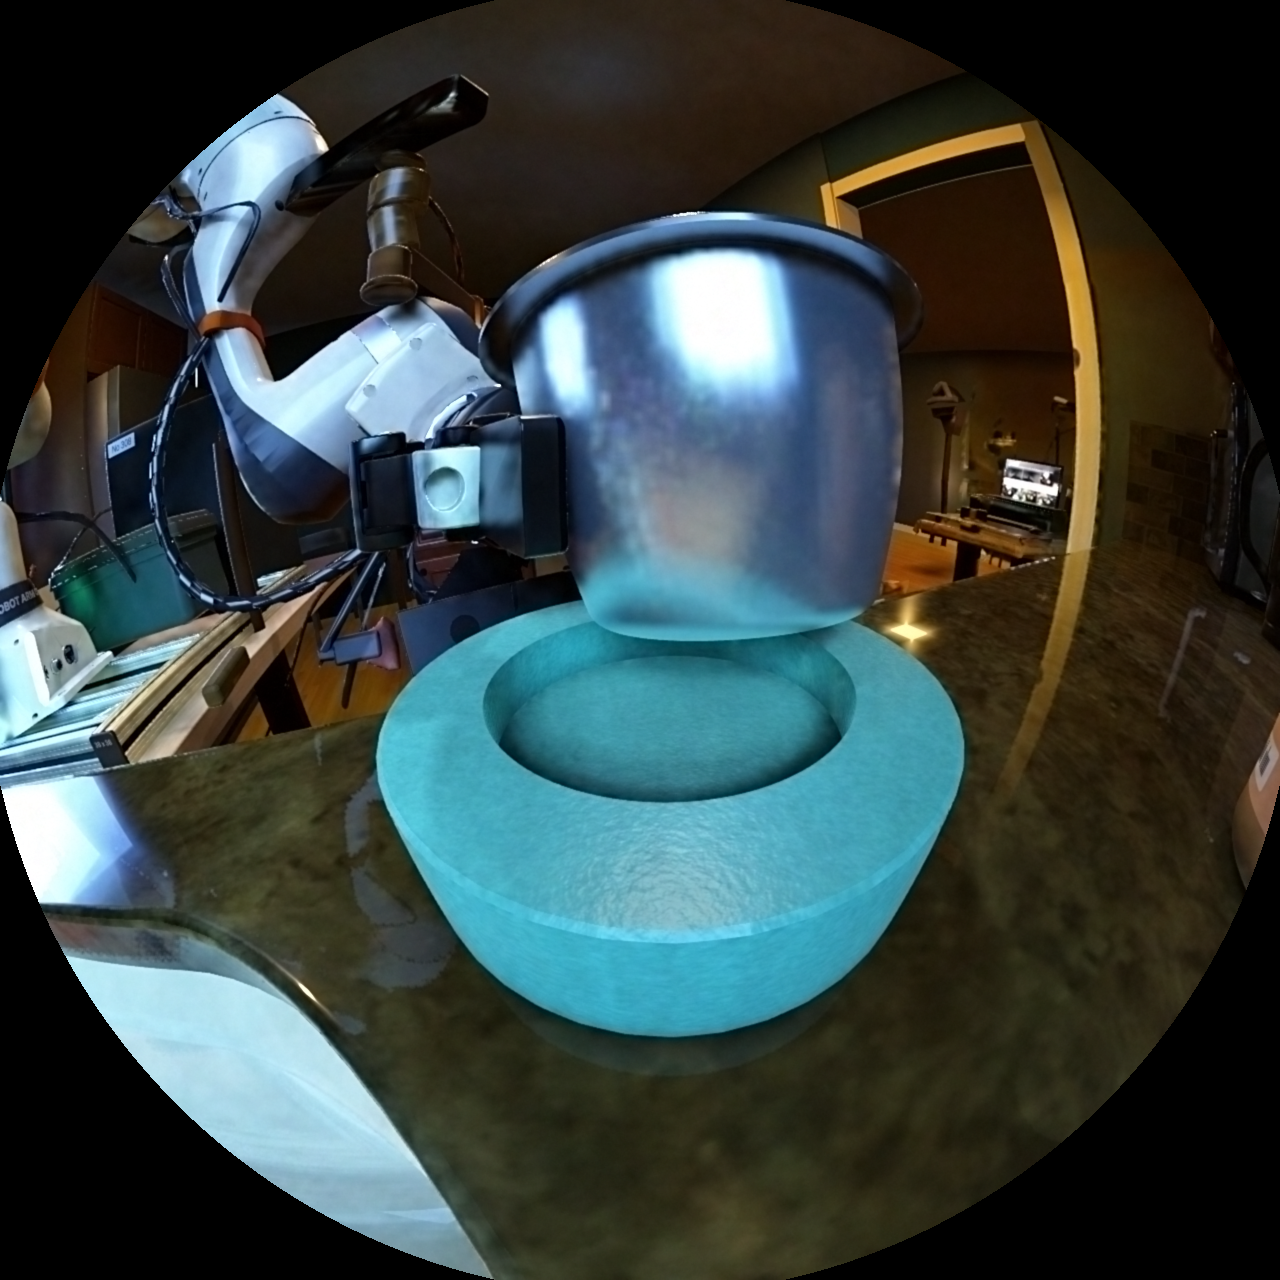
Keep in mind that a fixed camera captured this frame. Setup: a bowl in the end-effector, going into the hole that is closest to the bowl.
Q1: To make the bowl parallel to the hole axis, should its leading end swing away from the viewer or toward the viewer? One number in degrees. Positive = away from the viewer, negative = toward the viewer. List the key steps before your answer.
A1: If it were straight, the bowl would be seen about 71° from end-on
It's seen about 79° from end-on
Its upper end leans 79 - 71 = 8° away from the viewer, so its leading end points toward the viewer
=> 8

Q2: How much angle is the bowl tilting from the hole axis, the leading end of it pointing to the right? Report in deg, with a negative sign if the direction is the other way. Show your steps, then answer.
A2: Leading end at [734, 607]
50 mm back along its center line: [708, 373]
If it were straight, that would be at [731, 363]
The difference has a component of 22.0 px to the left
At about 5.0 px/mm, that's 22.0 / 5.0 = 4.4 mm
Its upper end leans asin(4.4 / 50) = 5° that way, so its leading end points to the right
=> 5

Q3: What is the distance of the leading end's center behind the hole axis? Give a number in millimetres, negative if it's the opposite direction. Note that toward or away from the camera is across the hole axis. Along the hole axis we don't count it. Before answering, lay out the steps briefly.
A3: Leading end at [734, 607], hole at [668, 673]
Gap along the axis ≈ 6.6 mm
Pushed straight in, it lands at [733, 636]
Its miss has a component of 37.4 px away from the viewer
Scale that way ≈ 2.12 px/mm
Offset = 37.4 / 2.12 = 17.6 mm
=> 17.6

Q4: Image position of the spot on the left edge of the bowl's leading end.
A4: [599, 618]

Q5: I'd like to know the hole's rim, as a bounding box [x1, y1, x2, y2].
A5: [482, 611, 856, 800]

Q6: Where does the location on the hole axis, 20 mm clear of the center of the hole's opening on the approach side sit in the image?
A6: [666, 565]

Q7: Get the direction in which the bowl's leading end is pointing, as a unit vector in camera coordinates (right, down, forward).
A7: [0.11, 0.96, 0.24]

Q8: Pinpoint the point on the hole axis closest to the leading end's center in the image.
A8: [668, 639]
